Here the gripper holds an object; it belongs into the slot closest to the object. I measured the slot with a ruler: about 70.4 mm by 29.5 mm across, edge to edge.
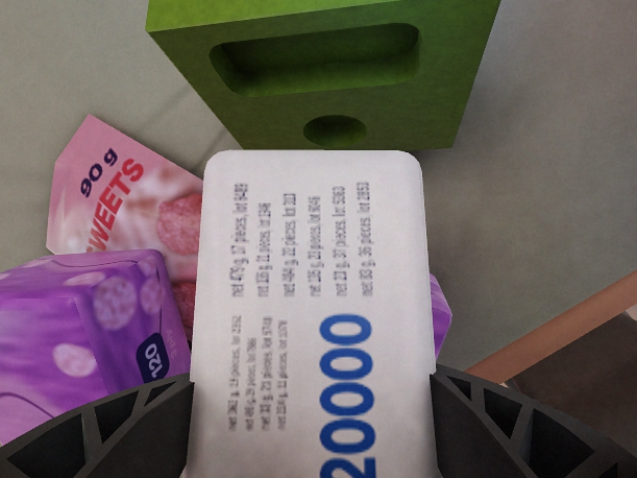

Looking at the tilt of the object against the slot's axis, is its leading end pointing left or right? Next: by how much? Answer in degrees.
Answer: 1 degree left
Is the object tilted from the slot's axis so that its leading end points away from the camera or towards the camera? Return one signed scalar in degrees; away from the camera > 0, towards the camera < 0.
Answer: 0
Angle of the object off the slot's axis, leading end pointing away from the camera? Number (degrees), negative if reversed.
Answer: 0
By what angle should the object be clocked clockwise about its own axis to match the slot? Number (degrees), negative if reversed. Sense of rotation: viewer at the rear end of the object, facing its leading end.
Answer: -11
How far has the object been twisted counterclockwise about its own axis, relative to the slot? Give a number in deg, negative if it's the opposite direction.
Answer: -11
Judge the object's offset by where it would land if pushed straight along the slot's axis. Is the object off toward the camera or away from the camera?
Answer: away from the camera
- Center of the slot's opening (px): (315, 65)
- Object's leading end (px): (314, 160)
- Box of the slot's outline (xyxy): [211, 23, 421, 96]
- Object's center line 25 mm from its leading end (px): (314, 233)
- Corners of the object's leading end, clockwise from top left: (214, 145), (412, 146), (399, 172), (228, 172)
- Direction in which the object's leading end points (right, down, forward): [-0.01, -0.97, 0.23]
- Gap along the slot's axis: 33 mm
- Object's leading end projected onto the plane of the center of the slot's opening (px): (315, 72)
